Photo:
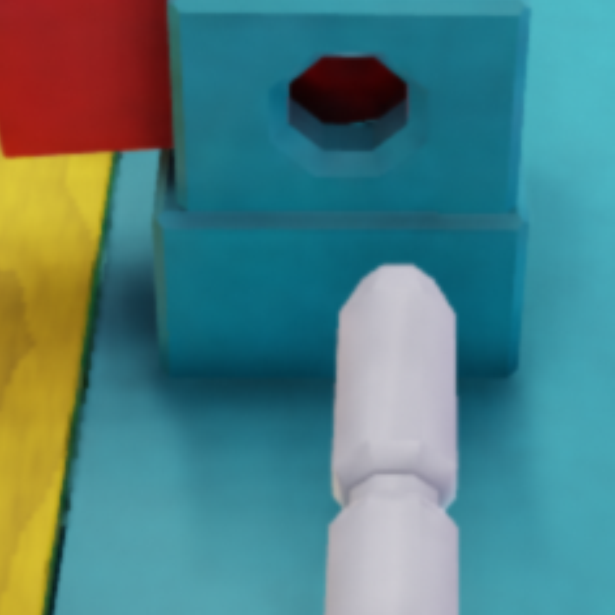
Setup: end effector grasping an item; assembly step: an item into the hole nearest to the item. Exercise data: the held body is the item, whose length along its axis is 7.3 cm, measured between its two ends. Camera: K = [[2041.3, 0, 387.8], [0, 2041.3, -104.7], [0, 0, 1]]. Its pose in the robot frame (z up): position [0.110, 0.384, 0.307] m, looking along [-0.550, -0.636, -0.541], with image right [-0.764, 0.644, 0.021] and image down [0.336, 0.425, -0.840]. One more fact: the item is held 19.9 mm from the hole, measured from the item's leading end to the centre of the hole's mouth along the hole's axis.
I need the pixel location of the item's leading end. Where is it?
(398, 286)

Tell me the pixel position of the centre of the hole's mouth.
(348, 114)

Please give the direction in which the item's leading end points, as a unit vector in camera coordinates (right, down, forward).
[0.02, -0.59, 0.80]

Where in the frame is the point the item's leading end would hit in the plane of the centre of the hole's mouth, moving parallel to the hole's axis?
(397, 108)

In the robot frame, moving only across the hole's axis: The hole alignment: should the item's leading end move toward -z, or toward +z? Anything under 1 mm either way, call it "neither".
neither

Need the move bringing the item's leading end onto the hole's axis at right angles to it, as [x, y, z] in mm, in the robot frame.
[2.9, -2.5, -0.7]

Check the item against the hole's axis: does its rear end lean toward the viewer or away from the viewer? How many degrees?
3° away

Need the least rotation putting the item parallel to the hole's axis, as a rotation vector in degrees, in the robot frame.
[3, -2, 1]

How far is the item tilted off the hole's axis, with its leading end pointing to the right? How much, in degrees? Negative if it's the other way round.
1

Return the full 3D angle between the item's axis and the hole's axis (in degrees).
4
